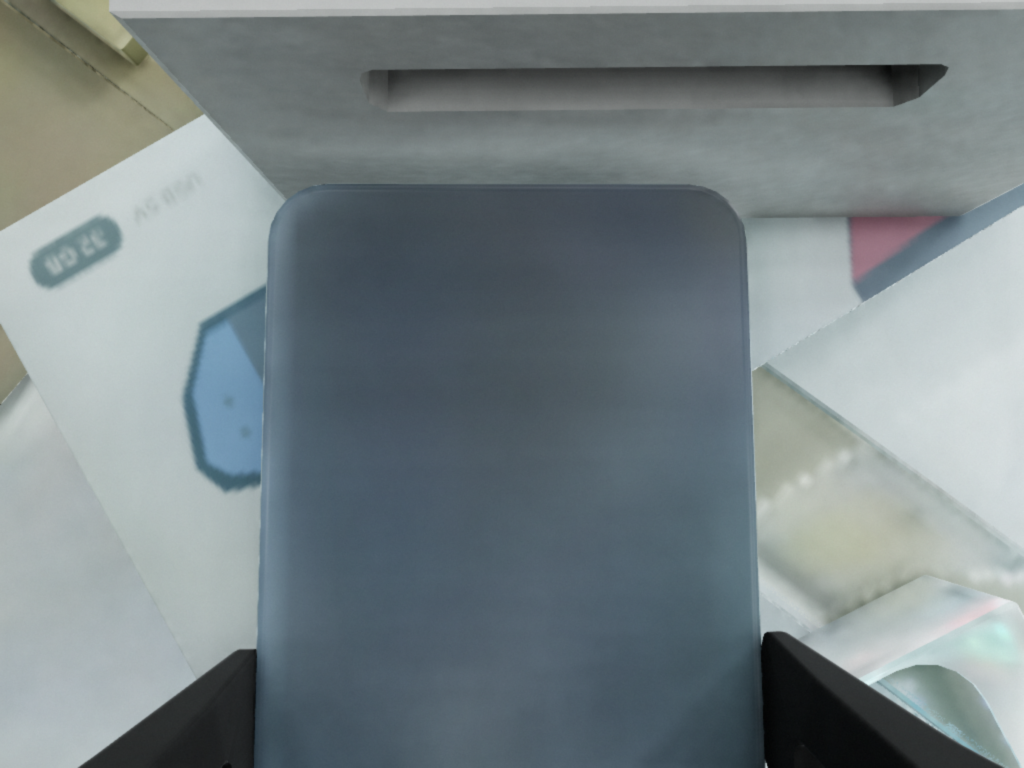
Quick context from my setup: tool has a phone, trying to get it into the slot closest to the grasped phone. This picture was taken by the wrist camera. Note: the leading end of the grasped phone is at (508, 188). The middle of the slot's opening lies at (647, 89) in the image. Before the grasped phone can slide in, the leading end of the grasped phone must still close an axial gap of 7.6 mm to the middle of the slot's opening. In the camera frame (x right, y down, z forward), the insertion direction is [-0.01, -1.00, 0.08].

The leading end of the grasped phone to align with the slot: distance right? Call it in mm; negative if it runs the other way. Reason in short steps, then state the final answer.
Leading end at (508, 188), slot at (647, 89)
Gap along the axis ≈ 7.6 mm
Pushed straight in, it lands at (507, 140)
Its miss has a component of 140.2 px left
Scale that way ≈ 7.04 px/mm
Offset = 140.2 / 7.04 = 19.9 mm
Answer: +19.9

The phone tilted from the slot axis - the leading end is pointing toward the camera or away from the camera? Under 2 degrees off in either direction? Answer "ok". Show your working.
Leading end at (508, 188)
50 mm back along its center line: (509, 520)
If it were straight, that would be at (510, 520)
The difference has a component of 0.7 px toward the camera
At about 0.87 px/mm, that's 0.7 / 0.87 = 0.8 mm
Its back end leans asin(0.8 / 50) = 1° that way, so its leading end points away from the camera
Answer: ok

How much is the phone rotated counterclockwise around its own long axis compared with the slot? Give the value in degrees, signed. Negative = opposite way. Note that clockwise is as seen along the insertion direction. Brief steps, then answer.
Across its leading end, its midline runs from (300, 188) to (714, 188)
Matched to the slot, that would run from (301, 189) to (715, 187)
So it's rolled about 1° clockwise
Answer: -1

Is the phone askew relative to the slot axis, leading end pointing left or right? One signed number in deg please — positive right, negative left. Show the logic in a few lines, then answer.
Leading end at (508, 188)
50 mm back along its center line: (509, 520)
If it were straight, that would be at (510, 520)
The difference has a component of 1.1 px left
At about 6.8 px/mm, that's 1.1 / 6.8 = 0.2 mm
Its back end leans asin(0.2 / 50) = 0° that way
Answer: 0

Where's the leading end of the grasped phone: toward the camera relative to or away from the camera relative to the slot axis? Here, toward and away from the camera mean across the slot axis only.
Away

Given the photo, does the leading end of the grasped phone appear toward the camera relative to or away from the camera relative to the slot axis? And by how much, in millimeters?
Away, 14.9 mm

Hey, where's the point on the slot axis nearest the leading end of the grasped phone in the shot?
(649, 145)

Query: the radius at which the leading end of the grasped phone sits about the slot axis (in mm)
24.8 mm
